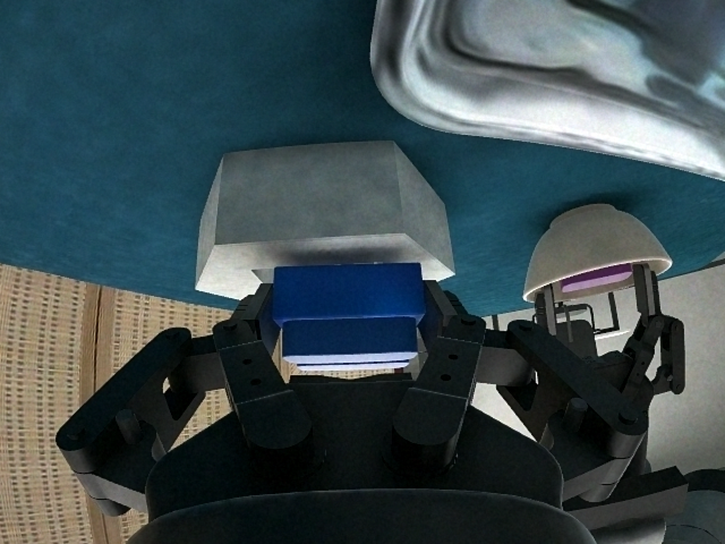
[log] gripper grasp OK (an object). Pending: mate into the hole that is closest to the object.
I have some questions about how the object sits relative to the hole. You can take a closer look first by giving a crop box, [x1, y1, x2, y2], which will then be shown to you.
[150, 114, 580, 544]
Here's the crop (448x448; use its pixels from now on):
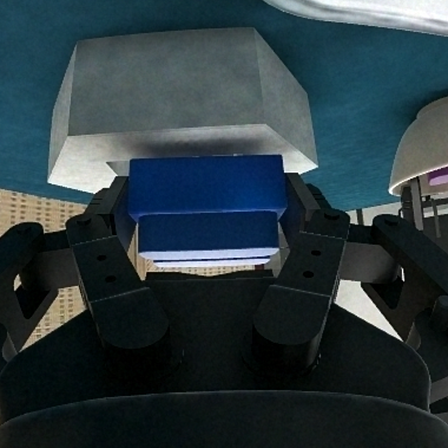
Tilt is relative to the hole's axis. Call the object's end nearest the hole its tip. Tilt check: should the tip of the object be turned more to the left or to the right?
left
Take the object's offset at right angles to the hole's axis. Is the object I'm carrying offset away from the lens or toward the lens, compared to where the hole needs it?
It's offset toward the lens.
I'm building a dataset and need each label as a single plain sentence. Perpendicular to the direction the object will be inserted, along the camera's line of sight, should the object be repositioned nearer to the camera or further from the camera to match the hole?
It should be repositioned further from the camera.
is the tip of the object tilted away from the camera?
yes
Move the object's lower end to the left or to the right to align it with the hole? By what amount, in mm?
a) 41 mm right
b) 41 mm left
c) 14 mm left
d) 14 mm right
c
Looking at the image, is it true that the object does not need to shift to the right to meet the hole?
Yes
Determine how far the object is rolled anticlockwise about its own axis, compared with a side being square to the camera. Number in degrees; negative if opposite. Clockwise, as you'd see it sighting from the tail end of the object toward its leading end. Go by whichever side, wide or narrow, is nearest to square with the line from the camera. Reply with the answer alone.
1
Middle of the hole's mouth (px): (179, 176)
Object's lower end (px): (207, 180)
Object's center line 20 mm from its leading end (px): (208, 223)
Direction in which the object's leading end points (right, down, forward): [-0.04, -0.93, 0.36]
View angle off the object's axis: 71°
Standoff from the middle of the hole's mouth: 9 mm
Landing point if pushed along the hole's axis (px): (206, 161)
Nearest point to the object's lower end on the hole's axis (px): (180, 193)
